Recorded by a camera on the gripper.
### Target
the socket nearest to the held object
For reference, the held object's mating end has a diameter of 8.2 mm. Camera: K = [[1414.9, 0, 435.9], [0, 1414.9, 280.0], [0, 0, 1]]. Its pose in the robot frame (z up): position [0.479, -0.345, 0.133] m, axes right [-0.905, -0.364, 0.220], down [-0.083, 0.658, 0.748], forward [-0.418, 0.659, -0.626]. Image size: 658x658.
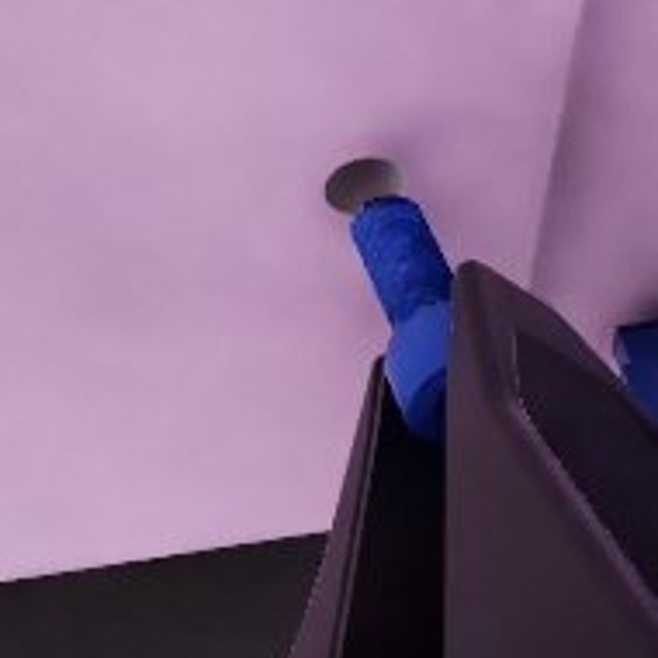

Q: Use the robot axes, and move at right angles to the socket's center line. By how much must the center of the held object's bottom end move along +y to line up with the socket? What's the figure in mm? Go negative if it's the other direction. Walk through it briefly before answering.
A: Move right ≈ -1.2 mm, along [-0.86, -0.51, 0.00]
Move farther from the camera ≈ 1.7 mm, along [-0.51, 0.86, 0.00]
y: -1.2 × -0.51 + 1.7 × 0.86 = 2.1 mm
=> 2.1
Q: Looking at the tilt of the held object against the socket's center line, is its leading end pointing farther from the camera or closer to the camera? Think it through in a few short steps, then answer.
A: Leading end at [385, 220]
20 mm back along its center line: [442, 343]
If it were straight, that would be at [423, 361]
The difference has a component of 10.7 px closer to the camera
At about 5.75 px/mm, that's 10.7 / 5.75 = 1.9 mm
Its tail end leans asin(1.9 / 20) = 5° that way, so its leading end points farther from the camera
=> farther
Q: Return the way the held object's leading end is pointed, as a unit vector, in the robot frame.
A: [0.05, 0.14, -0.99]
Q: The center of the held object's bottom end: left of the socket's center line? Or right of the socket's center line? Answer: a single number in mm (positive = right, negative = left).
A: 1.2
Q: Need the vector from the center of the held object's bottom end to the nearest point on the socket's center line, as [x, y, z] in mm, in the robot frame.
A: [0.2, 2.1, 0.0]
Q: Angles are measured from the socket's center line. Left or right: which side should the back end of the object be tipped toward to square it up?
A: Left
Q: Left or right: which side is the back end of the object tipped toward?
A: Right
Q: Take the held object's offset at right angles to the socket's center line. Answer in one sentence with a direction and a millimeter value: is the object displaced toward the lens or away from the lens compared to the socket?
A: It is displaced 1.7 mm toward the lens.
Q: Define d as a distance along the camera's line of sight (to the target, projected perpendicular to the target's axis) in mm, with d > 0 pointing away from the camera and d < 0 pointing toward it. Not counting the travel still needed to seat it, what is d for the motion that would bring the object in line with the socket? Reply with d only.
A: 1.7
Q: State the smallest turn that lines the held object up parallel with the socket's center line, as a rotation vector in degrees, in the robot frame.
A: [-8, 3, 0]
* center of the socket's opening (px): [364, 187]
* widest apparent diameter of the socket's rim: 78 px
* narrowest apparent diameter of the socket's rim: 54 px
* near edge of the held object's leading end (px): [377, 194]
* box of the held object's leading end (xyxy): [349, 191, 419, 249]
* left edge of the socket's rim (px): [326, 198]
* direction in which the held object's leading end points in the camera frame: [-0.32, -0.65, 0.69]
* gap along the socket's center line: 7.3 mm
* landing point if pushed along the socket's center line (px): [372, 175]
